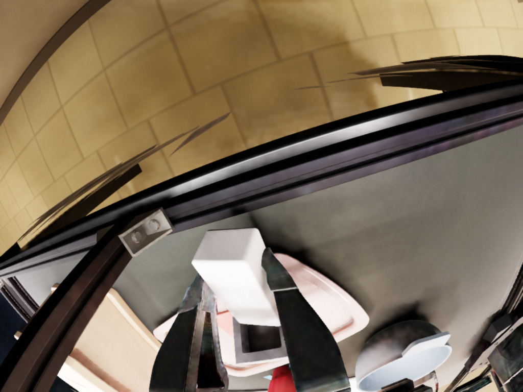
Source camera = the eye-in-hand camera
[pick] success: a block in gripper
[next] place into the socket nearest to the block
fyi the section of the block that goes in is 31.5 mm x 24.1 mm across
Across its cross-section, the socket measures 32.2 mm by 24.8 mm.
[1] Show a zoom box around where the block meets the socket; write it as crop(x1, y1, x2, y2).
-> crop(130, 212, 310, 392)
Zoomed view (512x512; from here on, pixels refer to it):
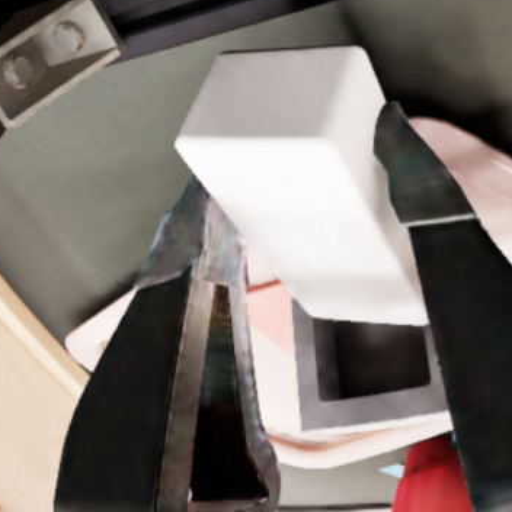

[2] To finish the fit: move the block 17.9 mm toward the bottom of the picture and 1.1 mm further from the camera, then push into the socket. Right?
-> Not yet. Swing the block's back end 18 degrees toward the bottom of the picture and 6 degrees further from the camera, pivoting on its leading end. Twist it 13 degrees anticlockwise, as seen from its back end. Then make that move, and slide it straight in.

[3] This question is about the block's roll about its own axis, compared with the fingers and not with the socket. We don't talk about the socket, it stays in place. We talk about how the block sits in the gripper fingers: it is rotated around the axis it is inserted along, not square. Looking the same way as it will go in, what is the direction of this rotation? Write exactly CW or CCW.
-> CW

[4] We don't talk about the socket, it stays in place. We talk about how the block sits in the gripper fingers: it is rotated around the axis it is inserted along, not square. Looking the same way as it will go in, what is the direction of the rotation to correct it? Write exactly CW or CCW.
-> CCW
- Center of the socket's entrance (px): (368, 349)
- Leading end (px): (378, 281)
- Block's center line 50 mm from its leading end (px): (309, 166)
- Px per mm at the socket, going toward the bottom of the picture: 3.7
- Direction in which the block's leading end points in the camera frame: [0.28, 0.79, 0.54]
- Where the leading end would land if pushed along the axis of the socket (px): (392, 286)
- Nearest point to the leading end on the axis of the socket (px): (353, 346)
